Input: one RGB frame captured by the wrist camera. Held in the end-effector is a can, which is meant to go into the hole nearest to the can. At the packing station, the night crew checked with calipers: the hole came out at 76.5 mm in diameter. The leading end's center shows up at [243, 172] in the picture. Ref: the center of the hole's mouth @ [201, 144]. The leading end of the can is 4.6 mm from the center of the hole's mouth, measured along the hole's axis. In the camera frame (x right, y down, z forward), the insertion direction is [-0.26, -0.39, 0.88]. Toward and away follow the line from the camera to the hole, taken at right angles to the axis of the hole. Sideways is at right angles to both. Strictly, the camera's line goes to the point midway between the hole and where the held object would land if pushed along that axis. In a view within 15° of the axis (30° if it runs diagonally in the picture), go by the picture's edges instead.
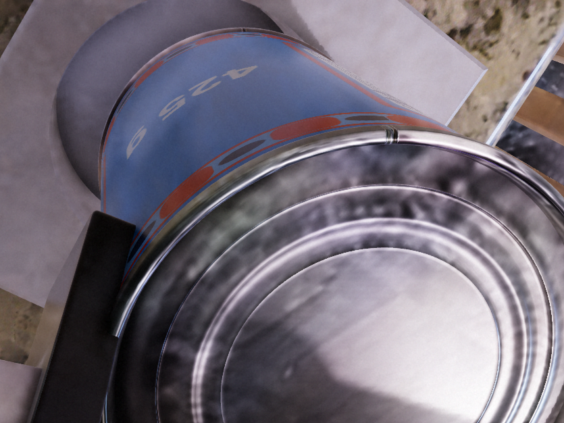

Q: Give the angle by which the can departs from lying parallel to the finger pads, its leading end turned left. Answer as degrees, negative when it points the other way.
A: 2
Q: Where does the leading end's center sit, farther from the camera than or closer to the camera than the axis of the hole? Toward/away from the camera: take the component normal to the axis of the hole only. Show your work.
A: Leading end at [243, 172], hole at [201, 144]
Gap along the axis ≈ 4.6 mm
Pushed straight in, it lands at [240, 167]
Its miss has a component of 38.1 px farther from the camera
Scale that way ≈ 3.59 px/mm
Offset = 38.1 / 3.59 = 10.6 mm
=> farther
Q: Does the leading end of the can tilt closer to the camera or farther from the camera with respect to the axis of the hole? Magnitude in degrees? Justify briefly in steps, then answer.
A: Leading end at [243, 172]
50 mm back along its center line: [281, 238]
If it were straight, that would be at [282, 241]
The difference has a component of 3.0 px closer to the camera
At about 4.3 px/mm, that's 3.0 / 4.3 = 0.7 mm
Its rear end leans asin(0.7 / 50) = 1° that way, so its leading end points farther from the camera
=> 1° farther
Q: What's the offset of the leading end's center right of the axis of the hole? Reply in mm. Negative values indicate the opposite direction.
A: 6.7
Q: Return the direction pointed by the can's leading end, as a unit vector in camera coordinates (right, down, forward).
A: [-0.26, -0.38, 0.89]
